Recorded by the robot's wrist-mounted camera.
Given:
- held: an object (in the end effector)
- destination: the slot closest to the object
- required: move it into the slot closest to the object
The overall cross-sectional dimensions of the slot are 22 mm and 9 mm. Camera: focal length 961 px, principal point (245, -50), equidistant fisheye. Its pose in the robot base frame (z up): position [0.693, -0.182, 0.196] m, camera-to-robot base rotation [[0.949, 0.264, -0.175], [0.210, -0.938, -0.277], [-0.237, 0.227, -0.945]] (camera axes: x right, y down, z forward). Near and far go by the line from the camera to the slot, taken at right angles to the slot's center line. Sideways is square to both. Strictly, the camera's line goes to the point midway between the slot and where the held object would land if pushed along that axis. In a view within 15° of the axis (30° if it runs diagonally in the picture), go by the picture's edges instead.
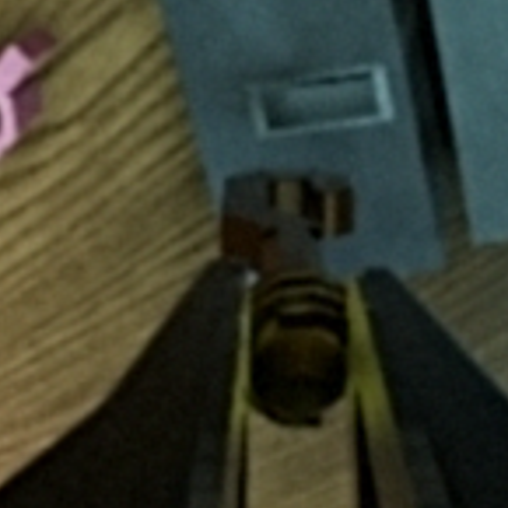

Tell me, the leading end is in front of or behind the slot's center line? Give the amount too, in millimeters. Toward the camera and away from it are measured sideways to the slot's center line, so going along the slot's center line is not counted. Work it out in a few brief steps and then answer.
Leading end at (287, 191), slot at (319, 102)
Gap along the axis ≈ 17.9 mm
Pushed straight in, it lands at (306, 148)
Its miss has a component of 47.3 px away from the viewer
Scale that way ≈ 4.82 px/mm
Offset = 47.3 / 4.82 = 9.8 mm
Answer: 9.8 mm behind
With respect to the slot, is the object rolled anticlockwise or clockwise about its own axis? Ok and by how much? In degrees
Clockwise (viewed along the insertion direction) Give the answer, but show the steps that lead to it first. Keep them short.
Across its leading end, its midline runs from (247, 191) to (328, 190)
Matched to the slot, that would run from (248, 199) to (327, 182)
So it's rolled about 11° clockwise
Answer: 11 degrees clockwise
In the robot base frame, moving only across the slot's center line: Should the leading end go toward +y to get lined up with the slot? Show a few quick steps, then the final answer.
Move to the right ≈ -1.4 mm, along [0.99, -0.13, 0.00]
Move away from the viewer ≈ -9.8 mm, along [-0.13, -0.99, 0.00]
y: -1.4 × -0.13 + -9.8 × -0.99 = 9.9 mm
Answer: Yes
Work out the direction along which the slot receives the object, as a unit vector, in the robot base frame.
[0.00, 0.00, -1.00]
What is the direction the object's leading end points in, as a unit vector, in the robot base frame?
[-0.16, -0.25, -0.96]
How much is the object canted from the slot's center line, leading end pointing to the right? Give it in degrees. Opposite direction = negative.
-7
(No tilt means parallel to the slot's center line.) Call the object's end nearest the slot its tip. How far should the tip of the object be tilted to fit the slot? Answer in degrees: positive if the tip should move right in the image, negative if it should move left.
+7°
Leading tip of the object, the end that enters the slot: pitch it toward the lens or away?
Toward the lens
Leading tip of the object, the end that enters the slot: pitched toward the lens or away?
Away
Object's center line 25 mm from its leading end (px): (290, 237)
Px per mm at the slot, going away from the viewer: 4.9
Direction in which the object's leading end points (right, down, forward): [0.03, -0.03, 1.00]
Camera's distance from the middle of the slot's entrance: 17.9 cm
